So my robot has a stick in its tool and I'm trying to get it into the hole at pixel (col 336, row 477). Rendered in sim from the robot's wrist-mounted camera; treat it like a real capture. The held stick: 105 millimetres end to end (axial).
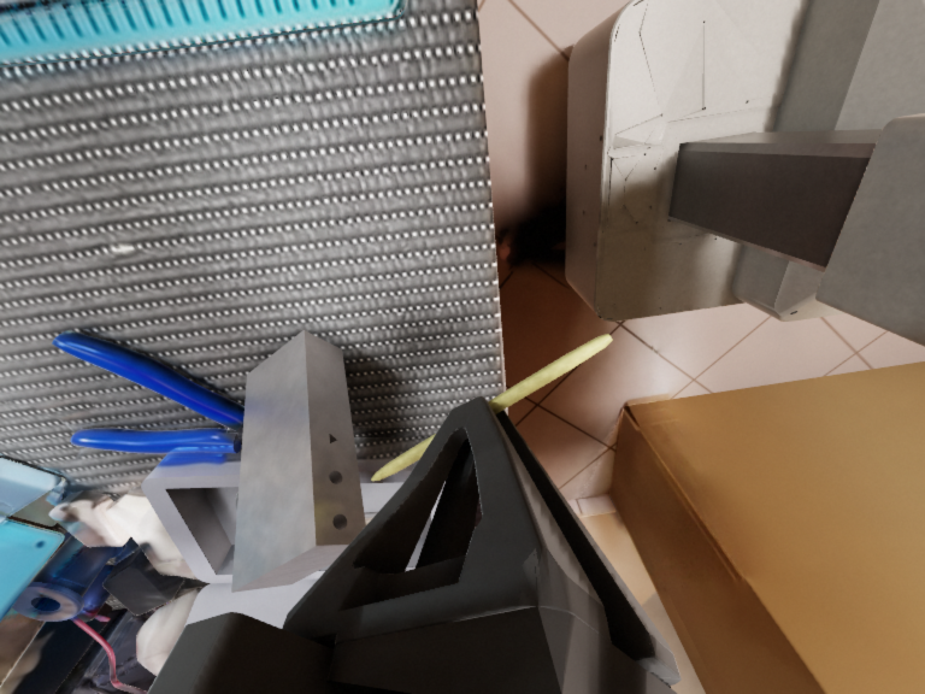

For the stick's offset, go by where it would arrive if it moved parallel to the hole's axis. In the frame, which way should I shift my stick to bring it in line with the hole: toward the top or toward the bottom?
top
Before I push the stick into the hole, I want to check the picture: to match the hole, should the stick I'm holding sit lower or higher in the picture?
higher
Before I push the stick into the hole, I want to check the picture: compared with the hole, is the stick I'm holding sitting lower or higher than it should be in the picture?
lower
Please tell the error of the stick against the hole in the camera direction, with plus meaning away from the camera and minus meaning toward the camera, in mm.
+2.6 mm
